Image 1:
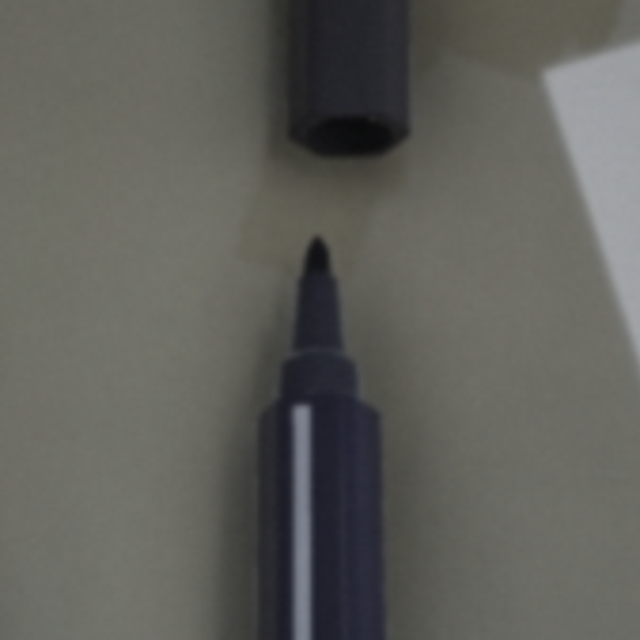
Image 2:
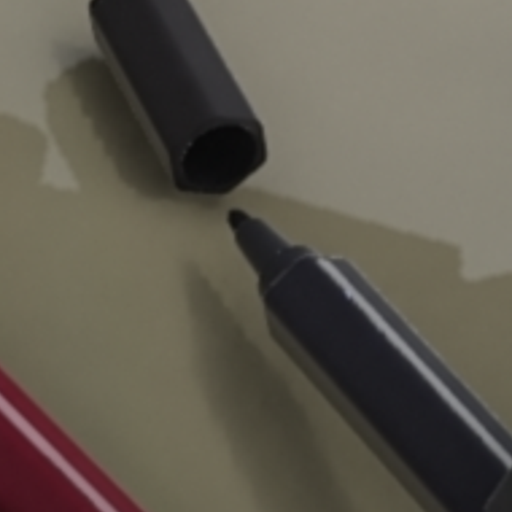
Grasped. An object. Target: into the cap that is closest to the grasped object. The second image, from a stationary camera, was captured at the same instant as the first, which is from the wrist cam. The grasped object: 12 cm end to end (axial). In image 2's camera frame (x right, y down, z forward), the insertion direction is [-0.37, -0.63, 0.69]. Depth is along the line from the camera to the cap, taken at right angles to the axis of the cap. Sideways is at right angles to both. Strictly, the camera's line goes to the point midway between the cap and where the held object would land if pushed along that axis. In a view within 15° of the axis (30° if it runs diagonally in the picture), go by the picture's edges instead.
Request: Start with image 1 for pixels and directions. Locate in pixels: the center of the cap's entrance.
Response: [348, 136]
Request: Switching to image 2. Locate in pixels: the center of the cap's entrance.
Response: [219, 156]
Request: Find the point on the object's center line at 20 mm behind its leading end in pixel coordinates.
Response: [321, 311]
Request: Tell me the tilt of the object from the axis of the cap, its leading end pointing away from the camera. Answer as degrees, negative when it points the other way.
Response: 6
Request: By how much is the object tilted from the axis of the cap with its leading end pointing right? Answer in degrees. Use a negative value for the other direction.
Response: -8
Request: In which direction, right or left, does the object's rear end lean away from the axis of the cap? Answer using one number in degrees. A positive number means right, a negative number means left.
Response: 8
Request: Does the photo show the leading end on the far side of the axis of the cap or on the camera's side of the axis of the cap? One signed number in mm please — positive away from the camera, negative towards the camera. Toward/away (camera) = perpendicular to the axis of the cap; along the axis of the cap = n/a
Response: -2.3
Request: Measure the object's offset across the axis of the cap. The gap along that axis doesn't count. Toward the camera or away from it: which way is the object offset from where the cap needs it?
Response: Toward
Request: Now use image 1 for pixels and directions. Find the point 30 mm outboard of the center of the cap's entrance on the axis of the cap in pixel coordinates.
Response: [348, 455]
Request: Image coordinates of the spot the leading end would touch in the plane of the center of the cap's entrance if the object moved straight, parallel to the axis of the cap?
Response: [317, 135]
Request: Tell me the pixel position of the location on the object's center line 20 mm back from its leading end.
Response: [319, 439]
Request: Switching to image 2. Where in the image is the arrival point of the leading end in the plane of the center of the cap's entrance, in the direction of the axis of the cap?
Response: [196, 151]
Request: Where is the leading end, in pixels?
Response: [230, 210]
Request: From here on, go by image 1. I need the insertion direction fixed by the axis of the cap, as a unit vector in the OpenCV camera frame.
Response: [0.00, -1.00, 0.10]
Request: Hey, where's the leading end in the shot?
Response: [317, 235]
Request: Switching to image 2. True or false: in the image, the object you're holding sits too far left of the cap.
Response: True
